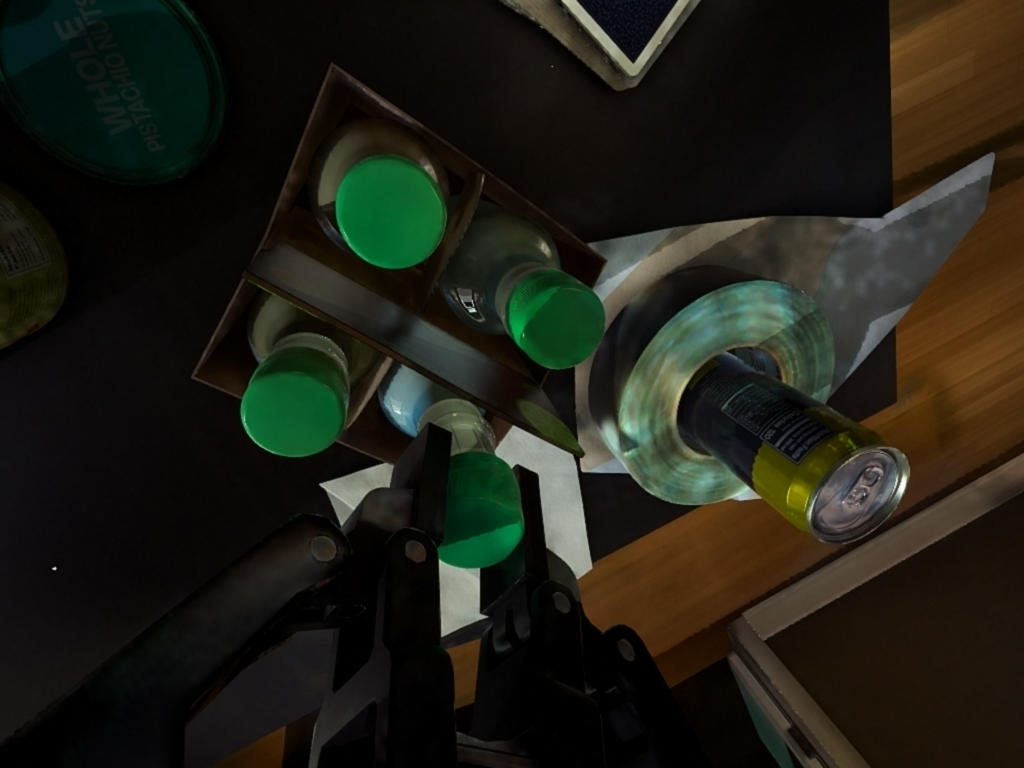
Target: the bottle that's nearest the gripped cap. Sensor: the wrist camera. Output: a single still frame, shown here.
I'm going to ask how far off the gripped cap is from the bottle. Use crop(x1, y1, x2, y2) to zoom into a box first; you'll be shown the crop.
crop(330, 350, 540, 560)
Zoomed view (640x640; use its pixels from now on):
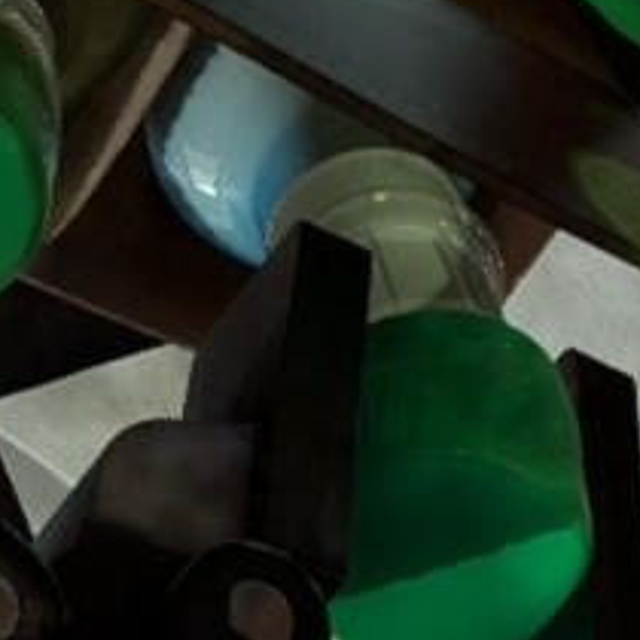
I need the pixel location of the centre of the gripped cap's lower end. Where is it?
(432, 416)
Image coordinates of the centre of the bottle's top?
(419, 384)
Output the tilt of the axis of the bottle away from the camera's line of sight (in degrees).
35°
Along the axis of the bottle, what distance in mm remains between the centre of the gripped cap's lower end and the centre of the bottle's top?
11.3 mm
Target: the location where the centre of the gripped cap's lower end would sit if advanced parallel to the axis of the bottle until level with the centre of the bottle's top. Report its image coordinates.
(409, 351)
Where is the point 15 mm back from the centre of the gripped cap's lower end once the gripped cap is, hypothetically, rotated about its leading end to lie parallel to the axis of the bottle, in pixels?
(467, 518)
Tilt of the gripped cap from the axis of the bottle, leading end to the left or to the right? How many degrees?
Right, 10°
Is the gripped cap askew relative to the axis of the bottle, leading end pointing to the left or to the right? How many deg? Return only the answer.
Right, 10°
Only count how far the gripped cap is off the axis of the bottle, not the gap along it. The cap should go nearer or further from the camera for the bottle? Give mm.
Further, 4.1 mm.
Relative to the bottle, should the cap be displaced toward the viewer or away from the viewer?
Away from the viewer
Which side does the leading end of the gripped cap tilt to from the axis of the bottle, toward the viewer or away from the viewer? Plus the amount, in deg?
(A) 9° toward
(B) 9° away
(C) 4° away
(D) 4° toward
D
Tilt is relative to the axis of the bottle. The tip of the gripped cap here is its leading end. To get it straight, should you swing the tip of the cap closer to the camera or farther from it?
farther
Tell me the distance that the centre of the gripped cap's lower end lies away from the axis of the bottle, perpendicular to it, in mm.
4.1 mm
